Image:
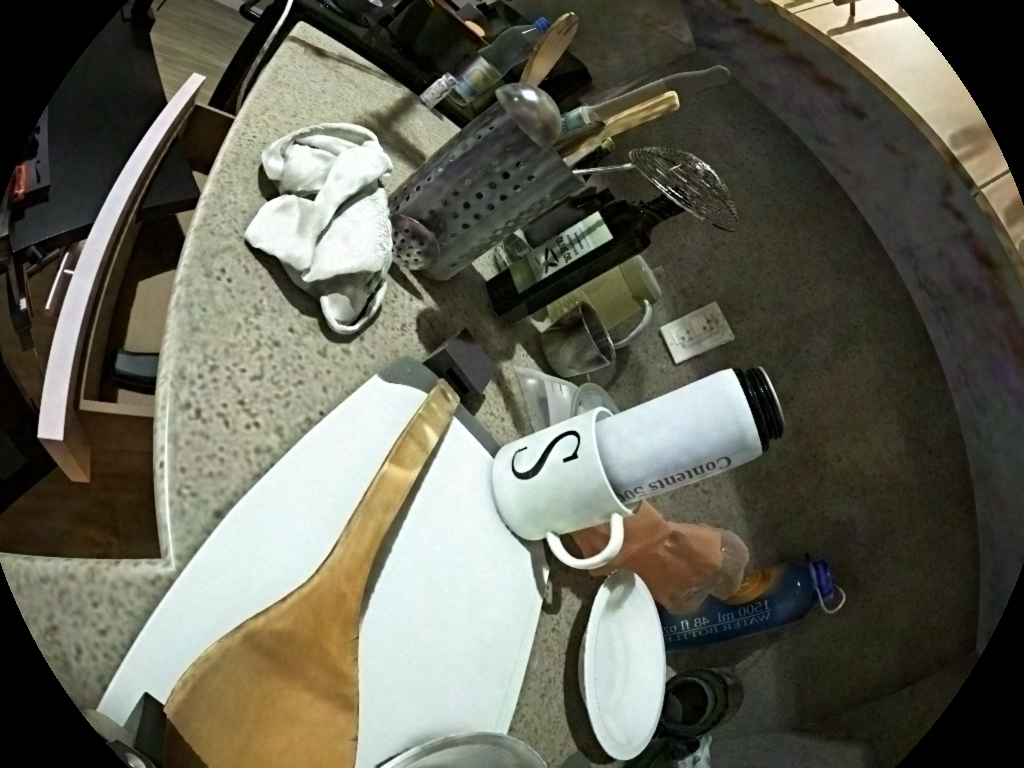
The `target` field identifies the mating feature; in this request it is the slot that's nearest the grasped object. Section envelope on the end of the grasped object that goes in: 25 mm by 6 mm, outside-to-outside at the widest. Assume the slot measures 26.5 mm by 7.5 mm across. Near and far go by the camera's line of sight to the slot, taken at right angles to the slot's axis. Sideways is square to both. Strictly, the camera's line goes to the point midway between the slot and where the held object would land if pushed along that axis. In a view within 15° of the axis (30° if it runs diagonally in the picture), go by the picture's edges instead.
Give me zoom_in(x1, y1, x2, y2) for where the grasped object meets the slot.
zoom_in(380, 330, 510, 460)
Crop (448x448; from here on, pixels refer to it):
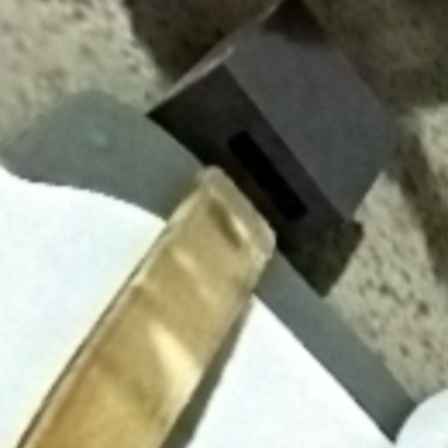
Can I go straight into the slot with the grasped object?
No. Swing the grasped object's back end 3° to the left and 15° further from the camera, pivoting on its leading end. Turn it 2° clockwise, as seen from its back end. Shift the grasped object 1.3 mm to the right and 1.8 mm nearer to the camera. Then push it straight in.
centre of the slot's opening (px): (267, 177)
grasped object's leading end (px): (239, 204)
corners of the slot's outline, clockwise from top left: (224, 141), (245, 128), (311, 212), (289, 224)
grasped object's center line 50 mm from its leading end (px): (184, 296)
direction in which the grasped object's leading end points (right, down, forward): [0.07, -0.36, 0.93]
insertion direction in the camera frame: [0.27, -0.49, 0.83]
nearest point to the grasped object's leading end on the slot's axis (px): (247, 203)
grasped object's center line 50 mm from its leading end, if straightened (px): (144, 326)
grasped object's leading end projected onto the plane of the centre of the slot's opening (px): (260, 178)
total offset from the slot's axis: 2.2 mm
